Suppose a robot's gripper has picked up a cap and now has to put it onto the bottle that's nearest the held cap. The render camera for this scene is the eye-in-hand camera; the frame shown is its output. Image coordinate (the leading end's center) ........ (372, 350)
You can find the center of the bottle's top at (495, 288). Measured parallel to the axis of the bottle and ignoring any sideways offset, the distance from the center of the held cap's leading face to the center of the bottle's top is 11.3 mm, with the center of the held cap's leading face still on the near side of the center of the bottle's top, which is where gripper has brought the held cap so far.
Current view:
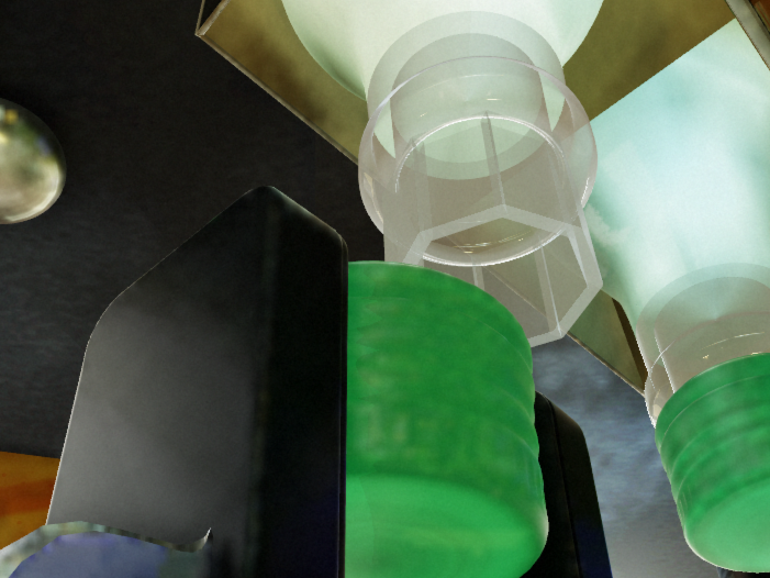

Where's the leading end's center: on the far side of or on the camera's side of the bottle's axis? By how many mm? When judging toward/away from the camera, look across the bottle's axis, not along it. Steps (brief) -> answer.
Leading end at (372, 350), bottle at (495, 288)
Gap along the axis ≈ 11.3 mm
Pushed straight on, it lands at (370, 256)
Its miss has a component of 43.8 px towards the camera
Scale that way ≈ 7.85 px/mm
Offset = 43.8 / 7.85 = 5.6 mm
Answer: Camera's side, 5.6 mm

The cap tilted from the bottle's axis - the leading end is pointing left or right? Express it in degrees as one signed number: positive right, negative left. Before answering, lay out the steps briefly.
Leading end at (372, 350)
10 mm back along its center line: (372, 457)
If it were straight, that would be at (375, 450)
The difference has a component of 4.4 px left
At about 13.3 px/mm, that's 4.4 / 13.3 = 0.3 mm
Its back end leans asin(0.3 / 10) = 2° that way, so its leading end points right
Answer: 2

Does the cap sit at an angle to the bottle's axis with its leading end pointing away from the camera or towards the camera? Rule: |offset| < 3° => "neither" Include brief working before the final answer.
If it were straight, the cap would be seen about 48° from end-on
It's seen about 54° from end-on
Its back end leans 54 - 48 = 6° away from the camera, so its leading end points towards the camera
Answer: Towards

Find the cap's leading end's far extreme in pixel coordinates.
(388, 431)

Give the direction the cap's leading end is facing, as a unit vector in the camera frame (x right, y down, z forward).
[-0.01, -0.77, 0.64]

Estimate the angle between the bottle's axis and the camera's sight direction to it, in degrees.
45°
